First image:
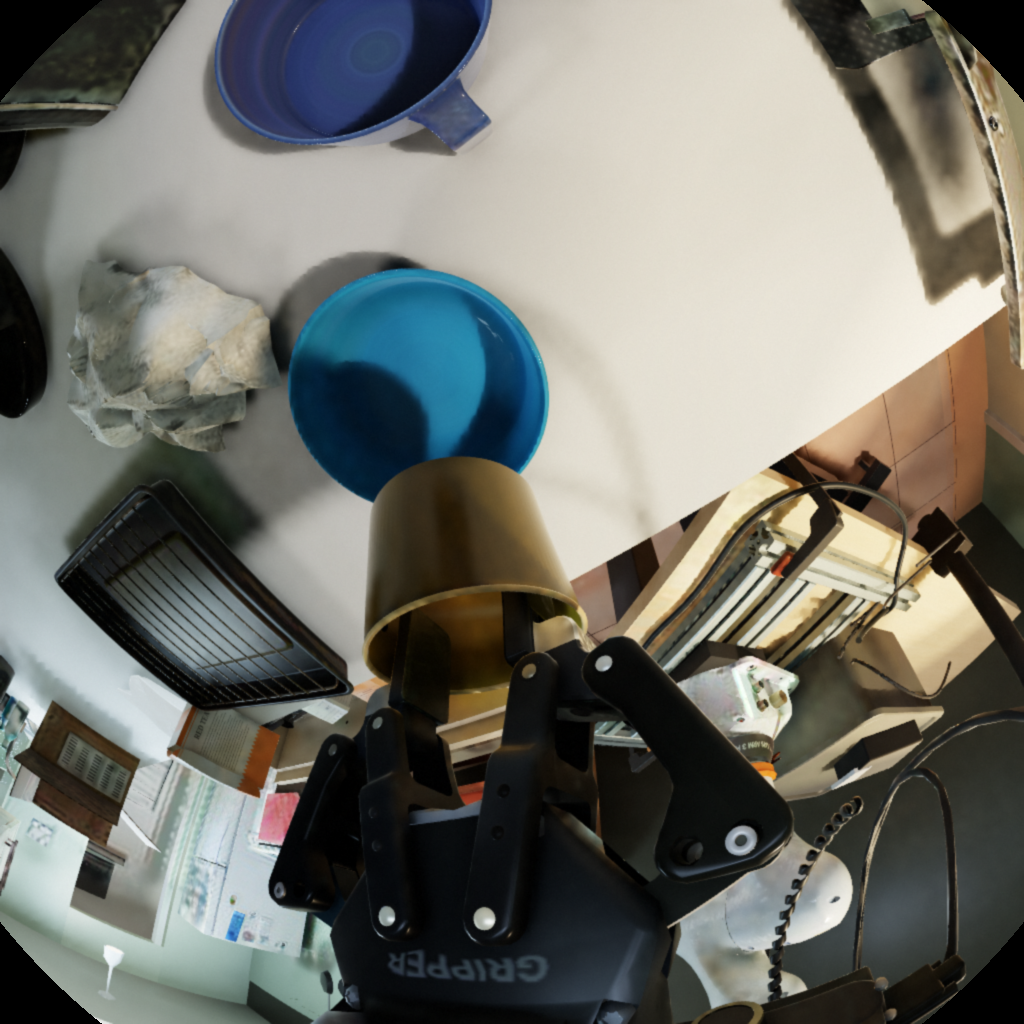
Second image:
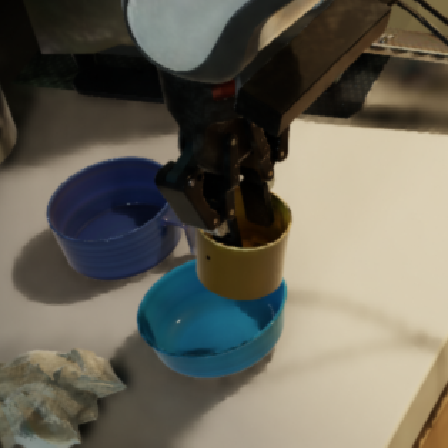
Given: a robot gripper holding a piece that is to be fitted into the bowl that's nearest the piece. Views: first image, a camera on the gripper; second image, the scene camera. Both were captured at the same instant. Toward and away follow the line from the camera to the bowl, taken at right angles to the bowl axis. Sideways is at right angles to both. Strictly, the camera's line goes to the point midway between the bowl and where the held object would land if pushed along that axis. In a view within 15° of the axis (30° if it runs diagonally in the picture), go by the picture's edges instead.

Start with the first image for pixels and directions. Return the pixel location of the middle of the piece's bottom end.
(454, 520)
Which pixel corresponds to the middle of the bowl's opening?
(411, 405)
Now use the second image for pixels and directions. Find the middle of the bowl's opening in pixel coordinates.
(211, 303)
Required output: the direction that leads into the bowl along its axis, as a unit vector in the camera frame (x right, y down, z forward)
[0.22, 0.77, 0.60]
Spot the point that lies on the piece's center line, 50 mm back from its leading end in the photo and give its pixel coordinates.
(242, 221)
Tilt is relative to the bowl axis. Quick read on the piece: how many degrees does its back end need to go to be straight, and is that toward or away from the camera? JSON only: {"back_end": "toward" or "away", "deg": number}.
{"back_end": "away", "deg": 7}
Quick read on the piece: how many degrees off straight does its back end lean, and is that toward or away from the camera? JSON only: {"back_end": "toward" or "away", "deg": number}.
{"back_end": "toward", "deg": 7}
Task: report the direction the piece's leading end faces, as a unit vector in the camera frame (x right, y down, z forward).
[-0.04, 0.75, 0.66]
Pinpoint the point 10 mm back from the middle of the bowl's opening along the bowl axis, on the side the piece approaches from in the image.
(208, 293)
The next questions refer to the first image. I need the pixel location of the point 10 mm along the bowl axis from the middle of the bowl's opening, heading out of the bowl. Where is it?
(406, 415)
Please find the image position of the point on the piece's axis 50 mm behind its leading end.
(473, 636)
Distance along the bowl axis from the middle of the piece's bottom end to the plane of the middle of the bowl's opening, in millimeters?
41.2 mm
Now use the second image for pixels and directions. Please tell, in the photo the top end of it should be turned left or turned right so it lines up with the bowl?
left
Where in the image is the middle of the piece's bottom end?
(240, 271)
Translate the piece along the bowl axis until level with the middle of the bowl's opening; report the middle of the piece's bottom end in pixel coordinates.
(252, 311)
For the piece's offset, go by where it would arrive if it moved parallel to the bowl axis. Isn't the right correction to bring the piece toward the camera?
No
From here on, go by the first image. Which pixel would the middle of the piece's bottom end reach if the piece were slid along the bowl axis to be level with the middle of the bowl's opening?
(465, 464)
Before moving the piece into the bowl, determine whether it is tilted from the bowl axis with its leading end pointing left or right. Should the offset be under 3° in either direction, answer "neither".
Left
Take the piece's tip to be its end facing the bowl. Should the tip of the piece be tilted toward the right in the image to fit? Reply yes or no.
yes
